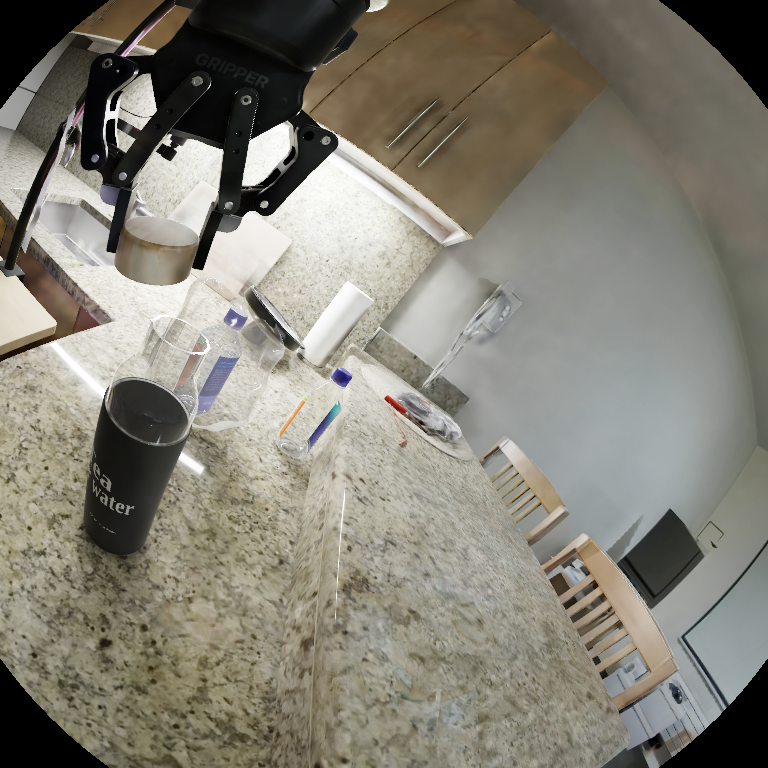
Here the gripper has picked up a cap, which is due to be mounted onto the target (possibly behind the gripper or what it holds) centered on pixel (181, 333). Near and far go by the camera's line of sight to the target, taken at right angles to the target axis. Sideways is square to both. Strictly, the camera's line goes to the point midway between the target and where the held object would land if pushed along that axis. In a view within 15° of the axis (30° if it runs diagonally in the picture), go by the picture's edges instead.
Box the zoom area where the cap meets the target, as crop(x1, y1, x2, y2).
crop(0, 200, 270, 470)
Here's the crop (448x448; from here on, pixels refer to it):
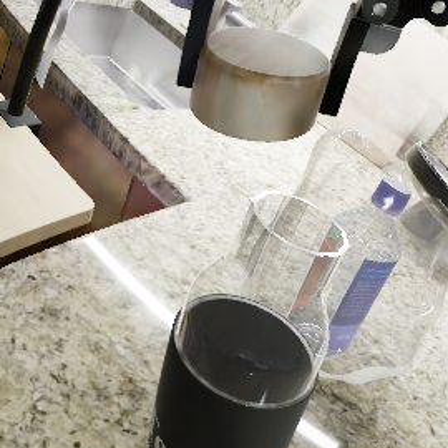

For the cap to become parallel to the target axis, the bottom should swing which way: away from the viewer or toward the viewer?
Toward

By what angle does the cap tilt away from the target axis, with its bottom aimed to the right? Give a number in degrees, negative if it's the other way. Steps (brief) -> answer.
Bottom at (252, 109)
20 mm back along its center line: (266, 57)
If it were straight, that would be at (278, 60)
The difference has a component of 11.0 px to the left
At about 2.62 px/mm, that's 11.0 / 2.62 = 4.2 mm
Its back end leans asin(4.2 / 20) = 12° that way, so its bottom points to the right
Answer: +12

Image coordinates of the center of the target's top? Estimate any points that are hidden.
(301, 222)

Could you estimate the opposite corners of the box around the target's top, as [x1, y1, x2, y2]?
[253, 190, 348, 256]

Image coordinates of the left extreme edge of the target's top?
(253, 198)

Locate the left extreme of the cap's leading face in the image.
(194, 93)

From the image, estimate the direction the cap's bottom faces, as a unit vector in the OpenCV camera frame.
[-0.52, 0.72, 0.46]

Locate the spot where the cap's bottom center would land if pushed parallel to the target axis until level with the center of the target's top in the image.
(221, 178)

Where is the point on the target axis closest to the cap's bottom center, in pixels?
(335, 156)
